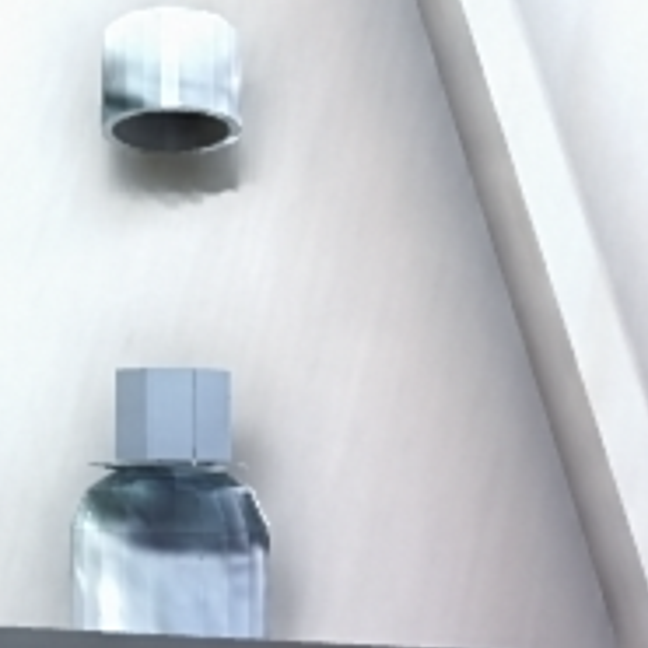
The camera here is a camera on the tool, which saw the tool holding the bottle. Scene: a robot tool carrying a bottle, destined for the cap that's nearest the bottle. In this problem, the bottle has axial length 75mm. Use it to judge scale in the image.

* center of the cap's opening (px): (171, 131)
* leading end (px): (173, 370)
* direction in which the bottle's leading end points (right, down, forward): [0.01, -0.97, 0.22]
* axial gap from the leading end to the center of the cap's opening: 31.8 mm
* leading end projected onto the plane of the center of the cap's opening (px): (172, 105)
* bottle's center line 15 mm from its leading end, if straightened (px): (174, 509)
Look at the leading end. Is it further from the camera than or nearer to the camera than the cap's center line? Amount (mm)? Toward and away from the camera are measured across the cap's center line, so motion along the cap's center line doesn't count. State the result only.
9.0 mm nearer
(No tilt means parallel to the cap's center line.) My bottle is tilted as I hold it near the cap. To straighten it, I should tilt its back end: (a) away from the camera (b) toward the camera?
b
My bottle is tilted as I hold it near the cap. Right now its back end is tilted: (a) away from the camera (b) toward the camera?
a
